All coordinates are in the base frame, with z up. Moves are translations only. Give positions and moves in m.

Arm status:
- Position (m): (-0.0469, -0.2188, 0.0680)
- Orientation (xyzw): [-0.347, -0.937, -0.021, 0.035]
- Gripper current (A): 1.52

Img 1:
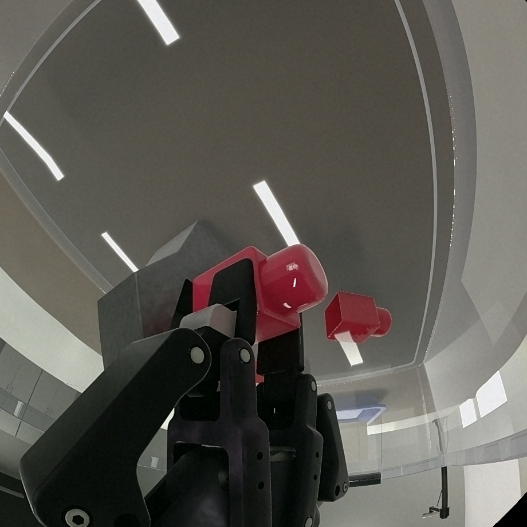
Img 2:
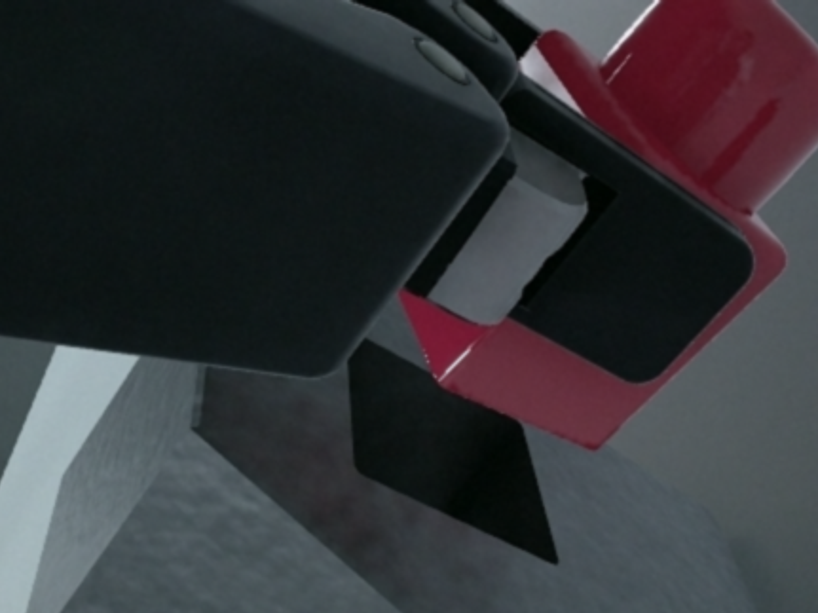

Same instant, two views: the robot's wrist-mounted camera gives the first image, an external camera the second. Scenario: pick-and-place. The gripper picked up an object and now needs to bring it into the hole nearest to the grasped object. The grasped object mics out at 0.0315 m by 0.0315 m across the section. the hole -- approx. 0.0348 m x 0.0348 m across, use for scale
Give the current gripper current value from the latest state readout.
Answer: 1.52 A
